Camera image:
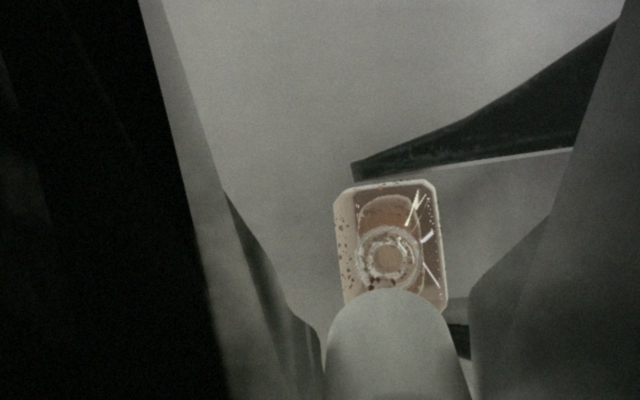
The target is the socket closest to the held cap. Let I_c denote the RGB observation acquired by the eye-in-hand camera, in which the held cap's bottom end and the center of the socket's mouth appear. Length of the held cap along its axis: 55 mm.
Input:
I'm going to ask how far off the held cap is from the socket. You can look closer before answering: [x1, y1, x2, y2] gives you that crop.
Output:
[310, 190, 480, 360]
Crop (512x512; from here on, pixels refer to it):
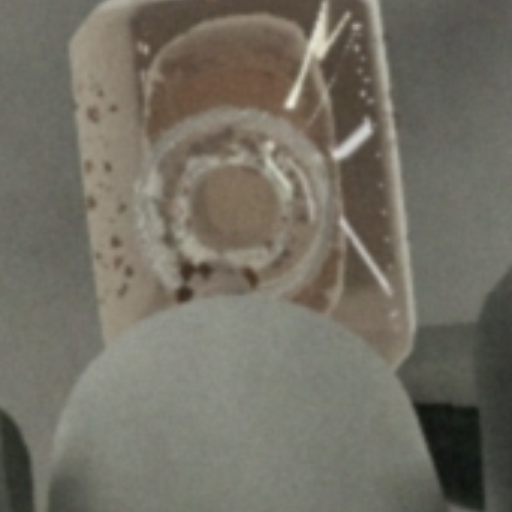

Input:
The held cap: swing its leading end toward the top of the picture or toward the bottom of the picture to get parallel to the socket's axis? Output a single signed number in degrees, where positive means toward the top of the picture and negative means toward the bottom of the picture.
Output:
-9

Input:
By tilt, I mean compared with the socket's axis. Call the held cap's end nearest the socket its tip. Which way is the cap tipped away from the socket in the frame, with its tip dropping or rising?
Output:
rising

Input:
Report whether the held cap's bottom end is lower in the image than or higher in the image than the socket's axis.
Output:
Lower

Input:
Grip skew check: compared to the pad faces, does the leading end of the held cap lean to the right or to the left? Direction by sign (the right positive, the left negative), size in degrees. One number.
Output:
-1

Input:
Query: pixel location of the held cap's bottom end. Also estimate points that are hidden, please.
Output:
(214, 292)

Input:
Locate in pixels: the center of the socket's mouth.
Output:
(229, 217)

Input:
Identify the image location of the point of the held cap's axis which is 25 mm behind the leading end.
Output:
(236, 480)

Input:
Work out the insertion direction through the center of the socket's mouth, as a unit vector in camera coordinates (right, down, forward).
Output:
[0.15, -0.03, 0.99]

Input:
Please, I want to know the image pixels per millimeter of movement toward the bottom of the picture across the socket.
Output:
17.3

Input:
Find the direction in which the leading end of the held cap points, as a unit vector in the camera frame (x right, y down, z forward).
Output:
[0.04, -0.19, 0.98]

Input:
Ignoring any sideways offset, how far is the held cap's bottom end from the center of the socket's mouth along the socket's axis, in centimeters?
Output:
Unclear from nearly end-on: roughly 0.70 to 2.20 cm. A side view would help.

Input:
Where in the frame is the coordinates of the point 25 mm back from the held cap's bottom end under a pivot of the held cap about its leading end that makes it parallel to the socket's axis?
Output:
(166, 383)

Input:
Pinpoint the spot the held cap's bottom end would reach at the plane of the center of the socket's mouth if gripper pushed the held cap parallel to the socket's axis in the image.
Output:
(237, 247)
